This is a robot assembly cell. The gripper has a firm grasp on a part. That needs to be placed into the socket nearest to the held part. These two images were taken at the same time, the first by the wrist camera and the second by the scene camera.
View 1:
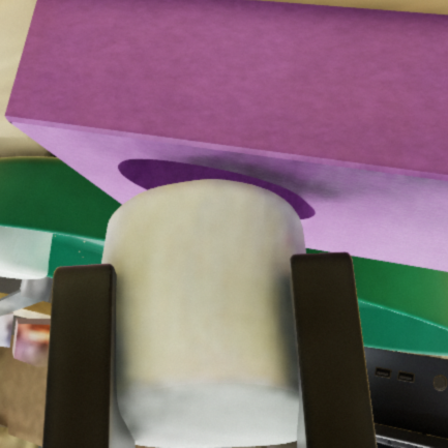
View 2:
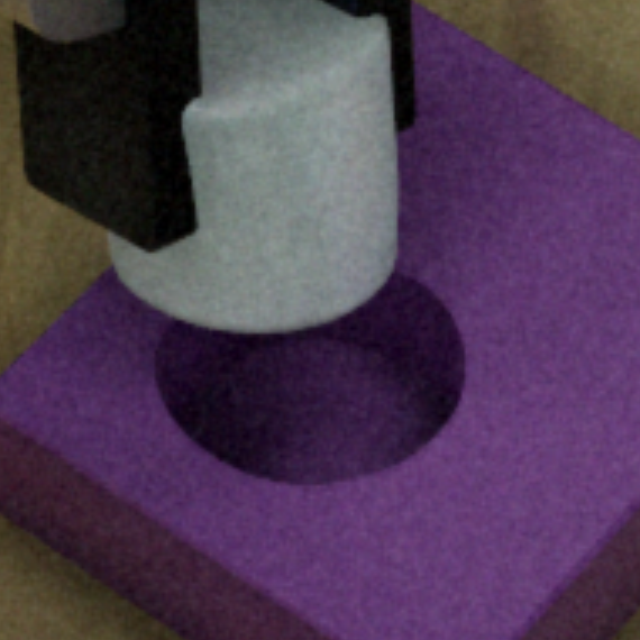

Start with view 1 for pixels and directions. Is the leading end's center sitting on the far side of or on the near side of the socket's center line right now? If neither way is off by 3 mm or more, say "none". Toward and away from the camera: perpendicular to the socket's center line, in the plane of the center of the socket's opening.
near side
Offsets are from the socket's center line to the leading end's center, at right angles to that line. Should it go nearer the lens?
No
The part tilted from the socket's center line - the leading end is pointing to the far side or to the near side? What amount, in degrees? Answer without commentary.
19.1° to the far side
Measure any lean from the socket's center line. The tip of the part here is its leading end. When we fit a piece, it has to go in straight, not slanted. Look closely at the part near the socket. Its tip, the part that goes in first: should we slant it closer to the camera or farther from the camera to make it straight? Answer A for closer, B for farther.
A
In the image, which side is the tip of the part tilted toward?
Left
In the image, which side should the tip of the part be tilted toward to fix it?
Right
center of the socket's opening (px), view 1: (214, 191)
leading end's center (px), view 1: (206, 222)
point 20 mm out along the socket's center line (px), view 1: (187, 320)
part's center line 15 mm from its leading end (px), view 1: (209, 321)
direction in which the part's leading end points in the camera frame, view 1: [0.00, -0.84, 0.55]
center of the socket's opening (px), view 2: (310, 366)
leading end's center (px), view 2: (257, 275)
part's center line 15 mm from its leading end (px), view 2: (250, 152)
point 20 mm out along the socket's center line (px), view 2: (303, 255)
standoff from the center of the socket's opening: 6.4 mm
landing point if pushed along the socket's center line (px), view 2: (259, 310)
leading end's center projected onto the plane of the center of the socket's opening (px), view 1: (216, 179)
